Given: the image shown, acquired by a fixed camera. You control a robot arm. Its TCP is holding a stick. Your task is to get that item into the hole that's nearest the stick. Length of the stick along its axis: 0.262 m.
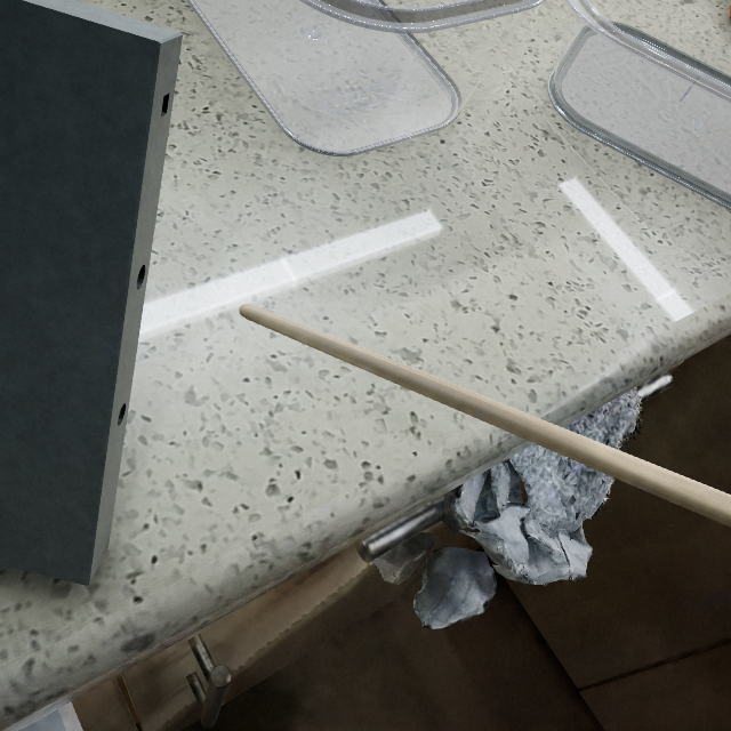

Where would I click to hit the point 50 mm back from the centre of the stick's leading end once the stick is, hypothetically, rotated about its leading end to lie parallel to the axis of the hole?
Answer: (441, 363)
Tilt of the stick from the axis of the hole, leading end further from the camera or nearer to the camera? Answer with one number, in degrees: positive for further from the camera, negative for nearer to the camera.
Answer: 5
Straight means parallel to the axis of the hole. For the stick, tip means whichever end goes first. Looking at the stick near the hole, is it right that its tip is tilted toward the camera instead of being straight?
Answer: No
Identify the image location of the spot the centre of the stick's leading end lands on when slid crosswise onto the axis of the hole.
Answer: (240, 304)
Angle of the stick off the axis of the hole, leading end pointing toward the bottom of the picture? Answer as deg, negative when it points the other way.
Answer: -7
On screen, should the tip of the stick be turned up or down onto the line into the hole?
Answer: down
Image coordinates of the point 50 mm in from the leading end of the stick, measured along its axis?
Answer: (435, 388)
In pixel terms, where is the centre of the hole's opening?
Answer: (141, 277)
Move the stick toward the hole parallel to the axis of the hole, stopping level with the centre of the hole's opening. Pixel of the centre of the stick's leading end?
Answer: (141, 280)
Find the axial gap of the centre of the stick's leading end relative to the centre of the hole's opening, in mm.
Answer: 24 mm
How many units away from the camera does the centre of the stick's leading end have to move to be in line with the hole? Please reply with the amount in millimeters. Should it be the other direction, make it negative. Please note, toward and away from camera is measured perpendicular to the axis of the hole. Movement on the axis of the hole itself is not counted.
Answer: -1
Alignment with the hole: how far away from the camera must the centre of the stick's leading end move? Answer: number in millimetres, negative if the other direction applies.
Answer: -1
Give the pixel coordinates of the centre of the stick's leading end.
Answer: (239, 308)
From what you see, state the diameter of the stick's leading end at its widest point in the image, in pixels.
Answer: 14 px
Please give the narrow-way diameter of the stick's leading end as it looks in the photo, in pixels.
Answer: 3 px
